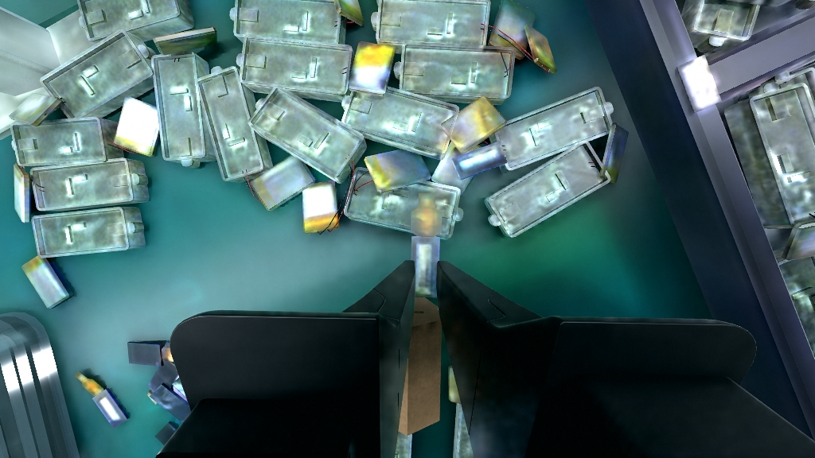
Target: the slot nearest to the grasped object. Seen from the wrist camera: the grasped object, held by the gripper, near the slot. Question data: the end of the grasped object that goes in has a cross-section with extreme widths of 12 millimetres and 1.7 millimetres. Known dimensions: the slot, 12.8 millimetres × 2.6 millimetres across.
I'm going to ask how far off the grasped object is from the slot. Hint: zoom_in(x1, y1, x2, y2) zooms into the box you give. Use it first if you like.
zoom_in(380, 160, 570, 350)
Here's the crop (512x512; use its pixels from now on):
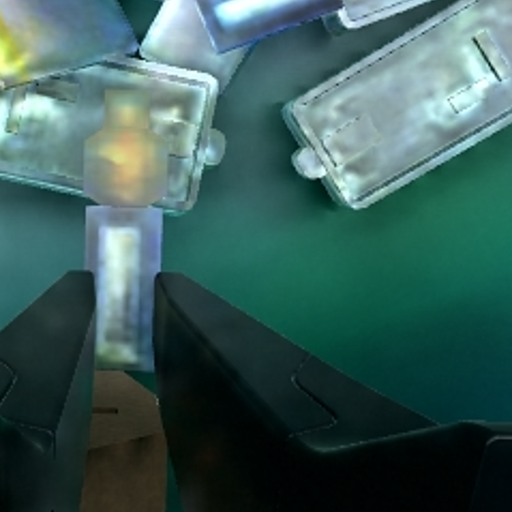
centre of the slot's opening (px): (78, 410)
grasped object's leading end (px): (120, 369)
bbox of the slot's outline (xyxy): [39, 406, 117, 414]
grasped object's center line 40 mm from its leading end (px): (125, 115)
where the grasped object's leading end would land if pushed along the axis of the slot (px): (119, 425)
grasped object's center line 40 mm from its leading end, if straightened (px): (124, 114)
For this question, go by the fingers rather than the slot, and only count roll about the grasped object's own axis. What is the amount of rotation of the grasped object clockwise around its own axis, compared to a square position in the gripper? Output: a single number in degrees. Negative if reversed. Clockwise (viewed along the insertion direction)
7
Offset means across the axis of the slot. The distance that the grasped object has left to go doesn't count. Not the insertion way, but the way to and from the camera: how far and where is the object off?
6 mm too close to the camera
